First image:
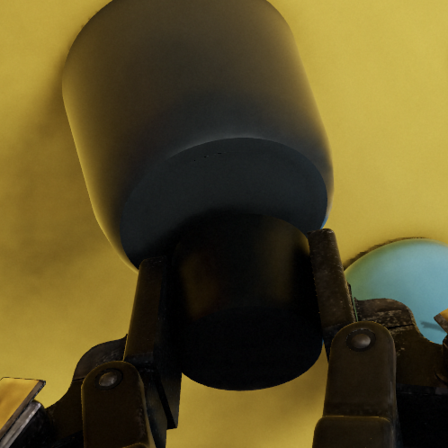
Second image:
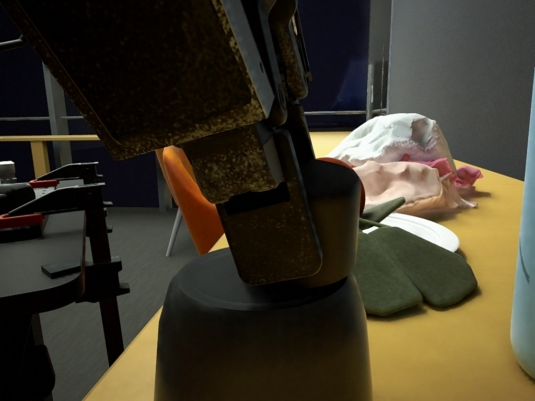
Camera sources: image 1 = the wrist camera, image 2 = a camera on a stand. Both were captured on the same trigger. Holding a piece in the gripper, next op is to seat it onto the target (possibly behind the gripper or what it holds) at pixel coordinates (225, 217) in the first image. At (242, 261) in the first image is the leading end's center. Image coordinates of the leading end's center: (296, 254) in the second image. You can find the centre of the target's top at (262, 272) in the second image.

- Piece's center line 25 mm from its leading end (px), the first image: (249, 344)
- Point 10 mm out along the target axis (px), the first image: (232, 244)
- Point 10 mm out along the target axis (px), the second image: (261, 243)
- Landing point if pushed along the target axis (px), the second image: (296, 273)
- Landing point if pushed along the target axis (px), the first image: (237, 244)

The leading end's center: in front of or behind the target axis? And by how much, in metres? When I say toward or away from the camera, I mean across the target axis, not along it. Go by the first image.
Behind, 0.011 m

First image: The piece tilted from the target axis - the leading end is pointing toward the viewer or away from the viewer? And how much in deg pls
Toward, 3°

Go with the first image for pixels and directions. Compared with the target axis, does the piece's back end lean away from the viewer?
Yes

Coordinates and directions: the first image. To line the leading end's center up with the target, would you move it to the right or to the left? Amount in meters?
Left, 0.001 m

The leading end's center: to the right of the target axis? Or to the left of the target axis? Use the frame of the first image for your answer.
Right

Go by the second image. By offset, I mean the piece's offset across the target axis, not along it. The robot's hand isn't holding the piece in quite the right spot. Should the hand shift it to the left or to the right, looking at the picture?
It should shift it to the left.

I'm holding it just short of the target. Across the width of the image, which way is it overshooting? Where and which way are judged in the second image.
To the right.
